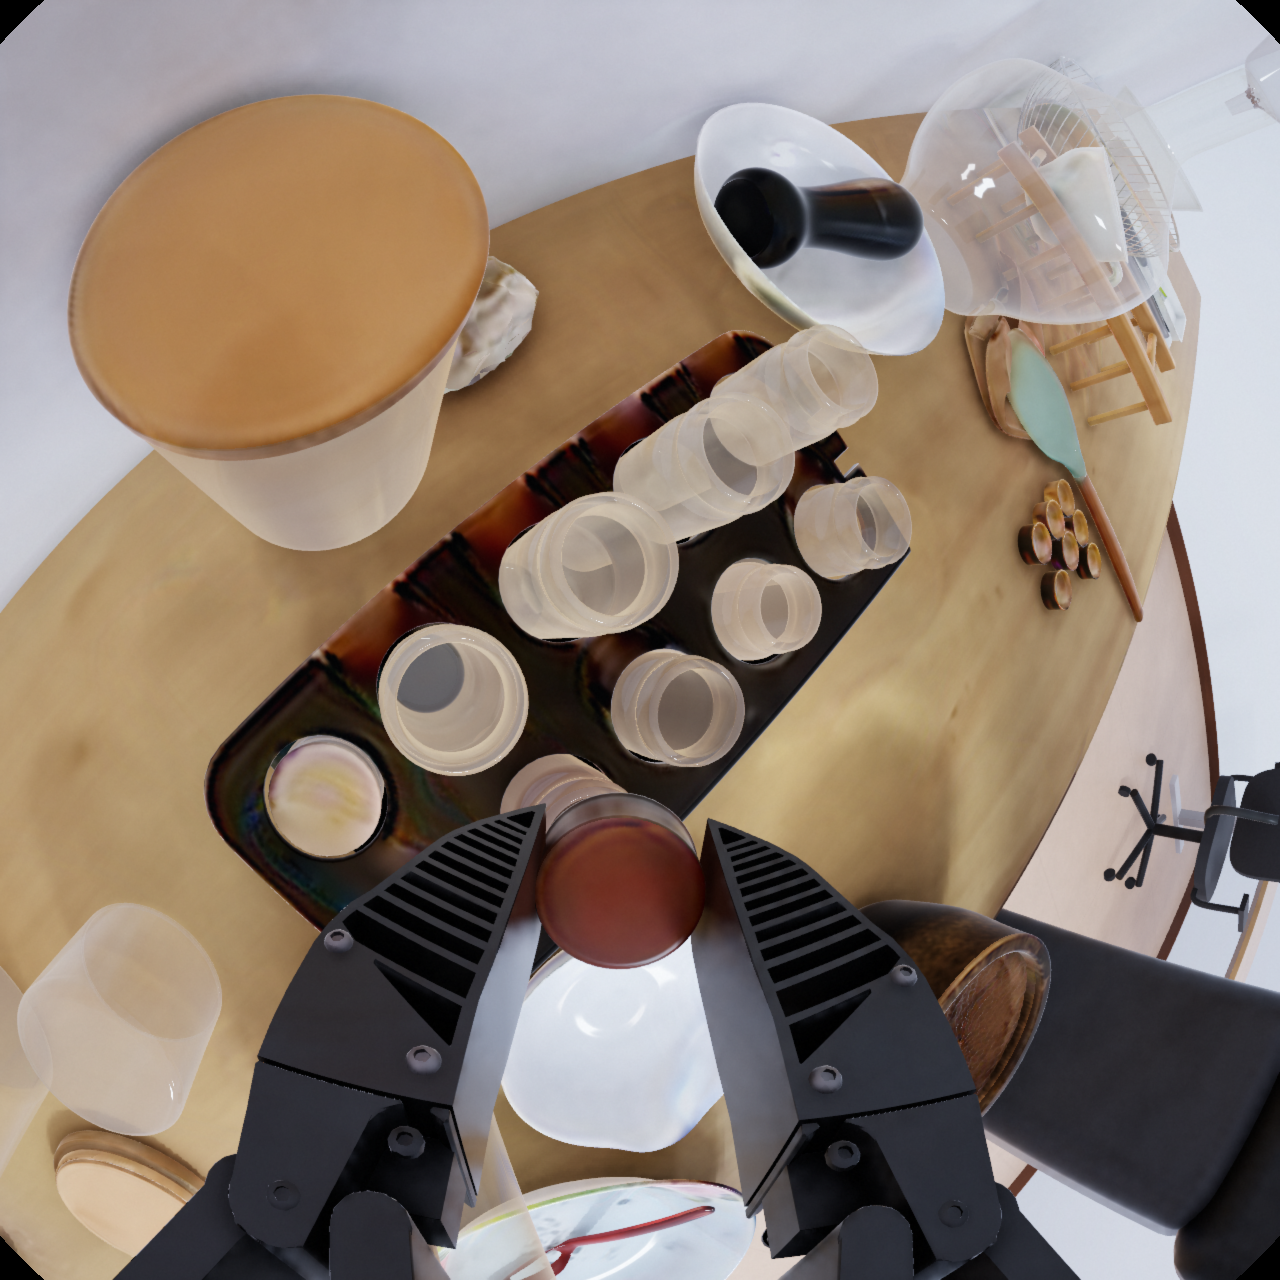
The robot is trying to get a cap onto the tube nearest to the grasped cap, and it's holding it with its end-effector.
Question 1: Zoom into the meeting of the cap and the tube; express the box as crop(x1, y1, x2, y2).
crop(520, 680, 780, 940)
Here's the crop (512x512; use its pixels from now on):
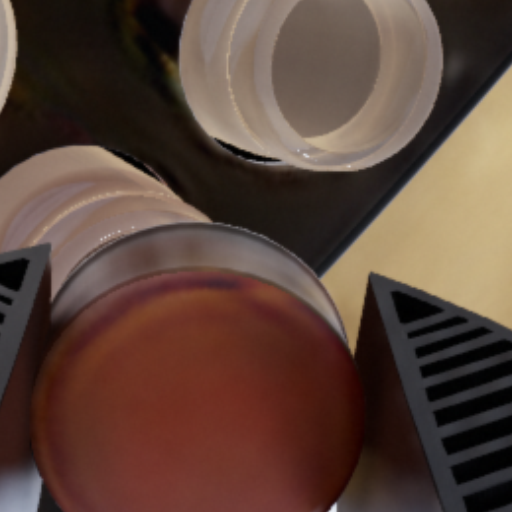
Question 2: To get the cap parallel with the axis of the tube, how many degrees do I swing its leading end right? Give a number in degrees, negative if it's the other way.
-19
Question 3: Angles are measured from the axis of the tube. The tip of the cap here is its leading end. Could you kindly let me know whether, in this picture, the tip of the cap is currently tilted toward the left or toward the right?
The tip is tilted toward the right.
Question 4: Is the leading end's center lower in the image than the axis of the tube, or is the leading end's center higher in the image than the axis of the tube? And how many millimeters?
lower, 0.4 mm
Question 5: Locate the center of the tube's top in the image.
x=147, y=327
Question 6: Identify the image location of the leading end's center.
x=192, y=370
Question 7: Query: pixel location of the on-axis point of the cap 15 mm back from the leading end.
x=198, y=430
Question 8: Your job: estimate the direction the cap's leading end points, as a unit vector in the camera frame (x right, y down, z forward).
[-0.07, 0.01, 1.00]
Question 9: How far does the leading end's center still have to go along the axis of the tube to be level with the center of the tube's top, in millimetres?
12.8 mm
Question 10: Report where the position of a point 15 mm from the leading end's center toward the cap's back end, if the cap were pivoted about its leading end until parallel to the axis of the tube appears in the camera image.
x=254, y=425
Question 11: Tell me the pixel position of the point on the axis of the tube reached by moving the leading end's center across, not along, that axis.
x=190, y=366
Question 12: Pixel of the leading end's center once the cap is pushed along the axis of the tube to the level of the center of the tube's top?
x=149, y=330
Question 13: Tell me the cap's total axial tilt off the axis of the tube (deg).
19°
